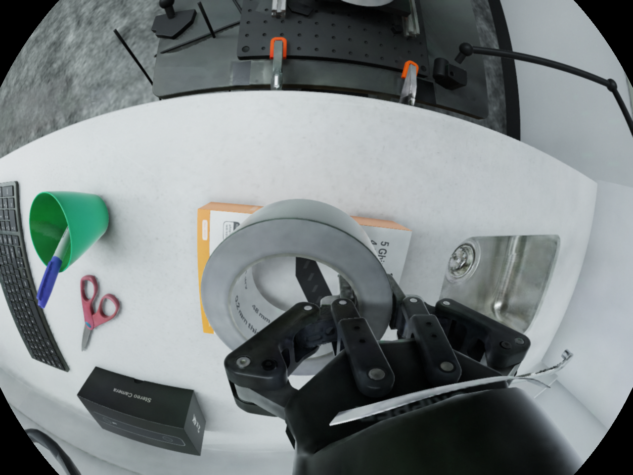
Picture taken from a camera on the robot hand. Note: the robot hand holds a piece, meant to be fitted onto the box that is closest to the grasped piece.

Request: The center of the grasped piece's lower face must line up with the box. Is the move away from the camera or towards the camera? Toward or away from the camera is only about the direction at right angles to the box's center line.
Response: away

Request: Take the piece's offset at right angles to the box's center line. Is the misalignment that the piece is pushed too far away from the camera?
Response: No

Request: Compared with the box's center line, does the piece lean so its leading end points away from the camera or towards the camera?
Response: towards

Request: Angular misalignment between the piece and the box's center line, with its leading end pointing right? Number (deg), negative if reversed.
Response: 10.9

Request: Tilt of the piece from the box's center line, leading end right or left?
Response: right
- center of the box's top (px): [303, 287]
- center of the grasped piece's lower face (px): [300, 275]
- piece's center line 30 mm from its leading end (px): [296, 297]
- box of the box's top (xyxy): [197, 208, 412, 338]
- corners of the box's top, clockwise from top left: [197, 208], [412, 230], [382, 338], [203, 333]
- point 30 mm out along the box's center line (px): [307, 304]
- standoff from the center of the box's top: 26.0 mm
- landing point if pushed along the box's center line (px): [297, 262]
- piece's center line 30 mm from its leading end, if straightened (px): [304, 294]
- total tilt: 11.0°
